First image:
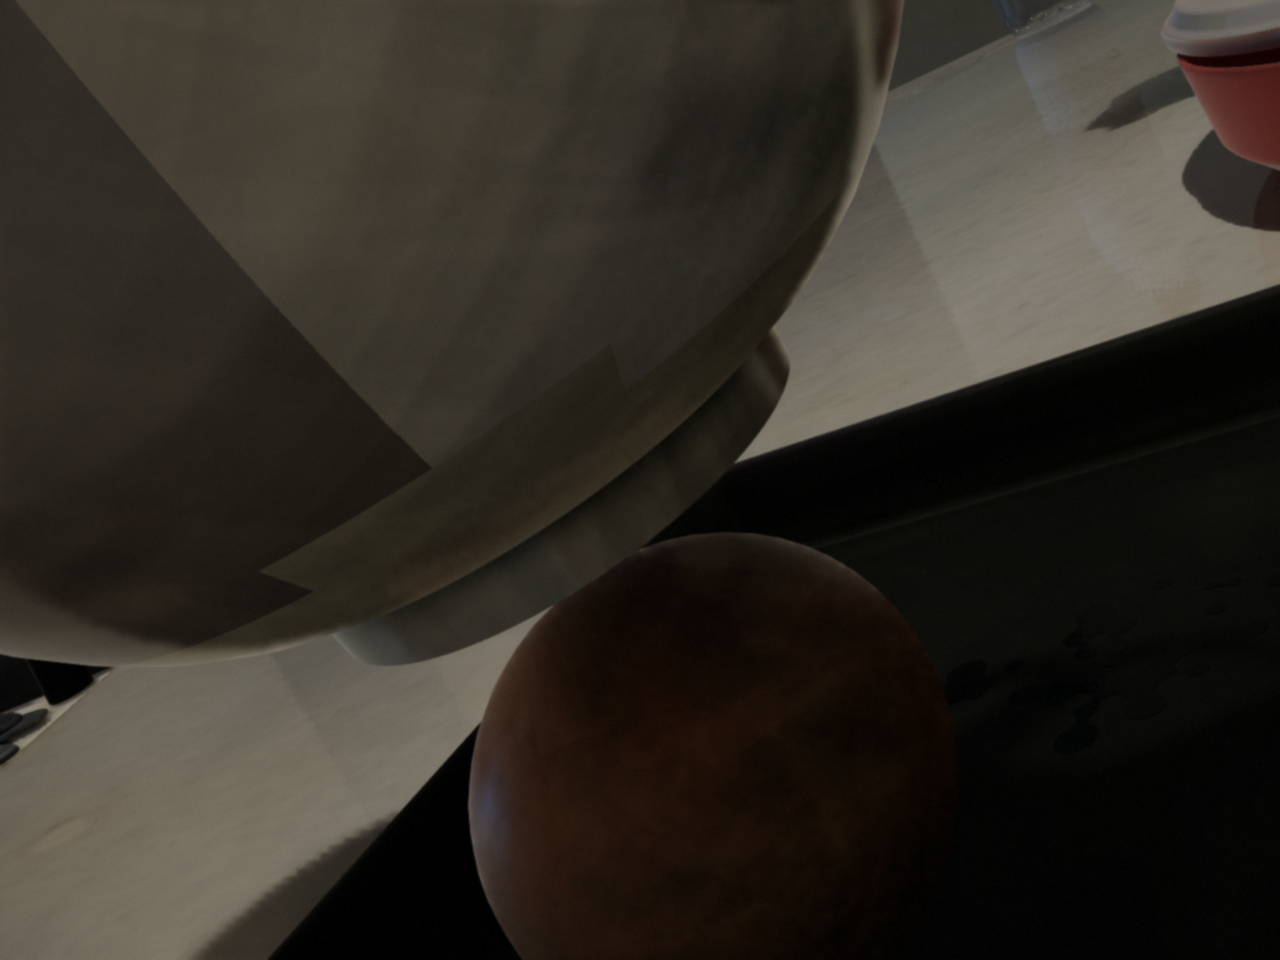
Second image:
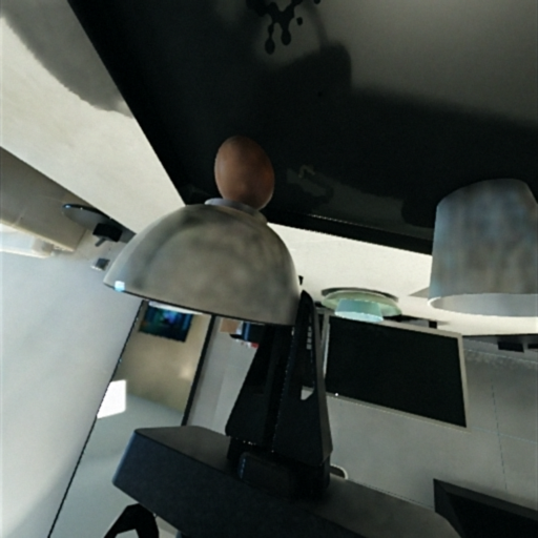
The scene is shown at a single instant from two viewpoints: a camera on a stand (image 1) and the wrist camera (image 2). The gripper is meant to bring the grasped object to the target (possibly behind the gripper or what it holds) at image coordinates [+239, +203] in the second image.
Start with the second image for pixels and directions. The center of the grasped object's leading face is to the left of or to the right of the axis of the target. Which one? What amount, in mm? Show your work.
Leading end at [237, 215], target at [239, 203]
Gap along the axis ≈ 9.8 mm
Pushed straight on, it lands at [240, 204]
Its miss has a component of 0.9 px right
Scale that way ≈ 1.41 px/mm
Offset = 0.9 / 1.41 = 0.6 mm
So: Right, 0.6 mm
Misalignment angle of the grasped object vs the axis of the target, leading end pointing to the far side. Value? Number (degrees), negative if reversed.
-9
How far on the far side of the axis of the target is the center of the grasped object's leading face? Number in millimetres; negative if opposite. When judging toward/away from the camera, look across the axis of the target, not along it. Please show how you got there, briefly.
The second image: leading end at [237, 215], target at [239, 203]
The first image: leading end at [560, 487], target at [608, 585]
Let g be the gap along the axis, d the offset away from the second image's camera, and s the offset to the right in the second image
s ≈ 0.6 mm
In the second image it looks 8.3 mm out along the axis: 0.83 g + 0.55 d = 8.3
In the first image it looks 9.3 mm out along the axis: 0.96 g - 0.17 d - 0.21 s = 9.3
Solving: g = 9.9 mm, d = 0.2 mm
So: 0.2
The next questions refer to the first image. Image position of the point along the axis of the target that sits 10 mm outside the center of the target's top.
[556, 486]
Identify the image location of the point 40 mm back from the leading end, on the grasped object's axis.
[278, 84]
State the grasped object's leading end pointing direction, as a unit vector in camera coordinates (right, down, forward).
[0.53, 0.78, 0.33]
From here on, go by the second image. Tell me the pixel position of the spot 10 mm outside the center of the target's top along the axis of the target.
[236, 215]
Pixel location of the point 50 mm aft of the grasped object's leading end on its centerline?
[218, 283]
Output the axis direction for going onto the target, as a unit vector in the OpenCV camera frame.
[0.19, -0.93, 0.31]
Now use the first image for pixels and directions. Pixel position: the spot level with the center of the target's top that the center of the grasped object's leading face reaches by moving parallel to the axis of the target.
[612, 585]
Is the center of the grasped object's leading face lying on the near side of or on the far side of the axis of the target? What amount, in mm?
Near side, 0.6 mm
